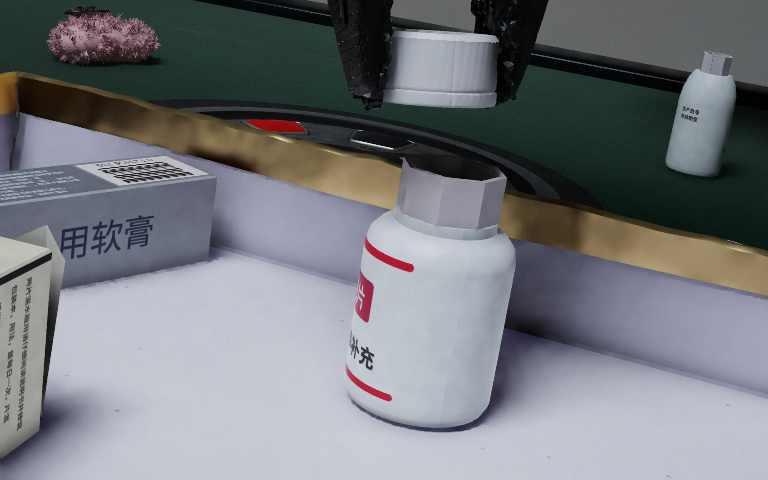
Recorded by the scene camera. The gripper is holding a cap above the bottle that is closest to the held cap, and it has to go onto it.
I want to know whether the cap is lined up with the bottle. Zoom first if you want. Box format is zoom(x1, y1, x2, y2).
zoom(220, 0, 550, 330)
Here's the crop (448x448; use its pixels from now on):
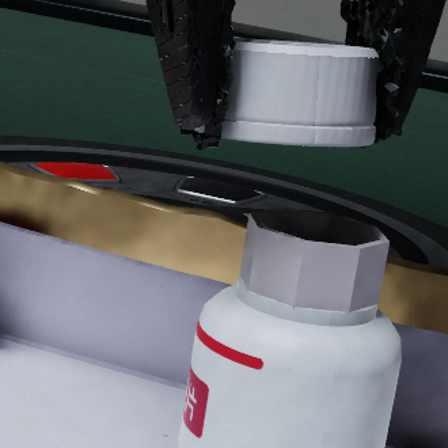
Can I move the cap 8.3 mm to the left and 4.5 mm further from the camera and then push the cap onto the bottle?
No. That move goes the wrong way. Tilt the cap's back end 5 deg to the right and 6 deg nearer to the camera, pivoting on its leading end. Shift the cap 8.3 mm to the right and 4.5 mm further from the camera. Then guide it straight on.
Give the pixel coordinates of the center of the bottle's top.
[318, 226]
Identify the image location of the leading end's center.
[283, 137]
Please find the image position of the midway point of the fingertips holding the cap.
[288, 136]
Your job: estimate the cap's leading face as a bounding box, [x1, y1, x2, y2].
[193, 128, 374, 147]
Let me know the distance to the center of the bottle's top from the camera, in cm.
28.4 cm
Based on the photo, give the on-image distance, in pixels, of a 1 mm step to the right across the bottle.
5.9
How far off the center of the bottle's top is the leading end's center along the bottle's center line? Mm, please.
15.1 mm
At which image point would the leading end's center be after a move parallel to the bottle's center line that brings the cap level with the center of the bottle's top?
[269, 225]
